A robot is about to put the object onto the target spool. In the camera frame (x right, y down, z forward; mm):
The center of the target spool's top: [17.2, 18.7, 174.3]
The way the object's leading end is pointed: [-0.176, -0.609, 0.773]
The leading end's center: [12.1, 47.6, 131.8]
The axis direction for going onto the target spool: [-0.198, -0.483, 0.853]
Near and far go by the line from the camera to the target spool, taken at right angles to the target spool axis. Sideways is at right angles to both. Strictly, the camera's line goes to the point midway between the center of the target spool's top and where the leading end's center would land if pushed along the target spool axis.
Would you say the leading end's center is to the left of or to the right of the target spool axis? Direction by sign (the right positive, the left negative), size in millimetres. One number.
-15.7
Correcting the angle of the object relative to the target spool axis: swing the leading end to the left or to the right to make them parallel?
Left
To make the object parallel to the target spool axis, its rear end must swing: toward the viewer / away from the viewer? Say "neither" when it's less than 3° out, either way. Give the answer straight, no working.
Toward
